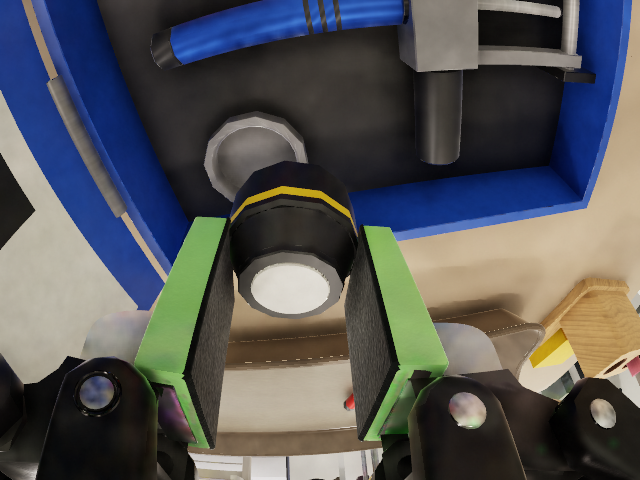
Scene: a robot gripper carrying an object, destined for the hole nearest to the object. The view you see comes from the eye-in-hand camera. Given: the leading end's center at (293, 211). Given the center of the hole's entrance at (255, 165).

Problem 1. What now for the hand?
Shift the object 13 mm left and 13 mm farther from the camera. Then push it straight in.
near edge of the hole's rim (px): (259, 126)
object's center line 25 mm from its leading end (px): (290, 291)
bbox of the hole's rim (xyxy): [213, 127, 298, 200]
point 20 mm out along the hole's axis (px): (249, 196)
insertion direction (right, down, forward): [-0.06, -0.67, 0.74]
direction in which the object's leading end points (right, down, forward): [-0.04, -0.67, 0.74]
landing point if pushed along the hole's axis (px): (294, 137)
